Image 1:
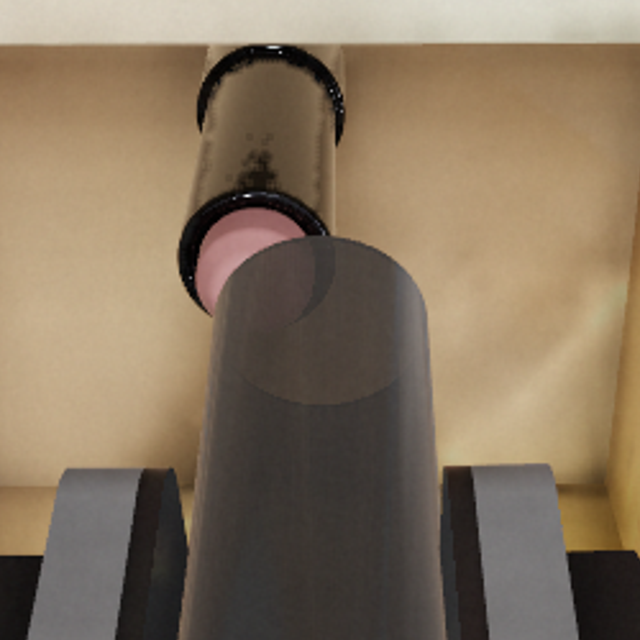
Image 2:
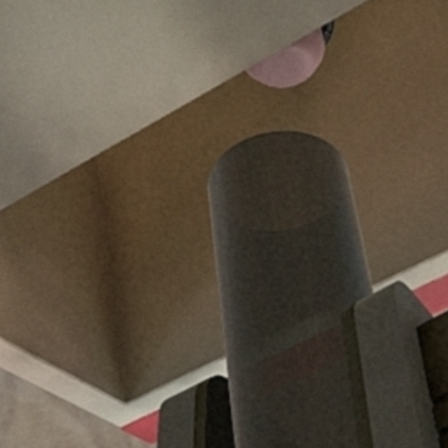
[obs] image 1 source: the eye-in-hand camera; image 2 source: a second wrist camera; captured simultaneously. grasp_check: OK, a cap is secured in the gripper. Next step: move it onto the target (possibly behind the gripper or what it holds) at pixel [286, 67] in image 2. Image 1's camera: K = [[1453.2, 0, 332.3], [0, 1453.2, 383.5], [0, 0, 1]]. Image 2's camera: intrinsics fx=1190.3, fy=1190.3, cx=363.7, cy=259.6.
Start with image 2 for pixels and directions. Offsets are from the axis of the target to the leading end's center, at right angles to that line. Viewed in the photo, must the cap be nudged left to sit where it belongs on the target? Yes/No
No

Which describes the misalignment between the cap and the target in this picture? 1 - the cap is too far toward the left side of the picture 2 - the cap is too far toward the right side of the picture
1

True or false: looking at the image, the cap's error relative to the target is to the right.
False

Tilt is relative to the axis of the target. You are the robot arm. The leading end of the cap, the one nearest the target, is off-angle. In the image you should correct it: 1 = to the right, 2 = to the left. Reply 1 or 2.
2

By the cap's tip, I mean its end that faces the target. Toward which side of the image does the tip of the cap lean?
Right

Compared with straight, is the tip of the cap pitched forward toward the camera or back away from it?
The tip is pitched back away from the camera.

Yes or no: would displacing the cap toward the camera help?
Yes

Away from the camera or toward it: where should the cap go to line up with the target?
Toward it
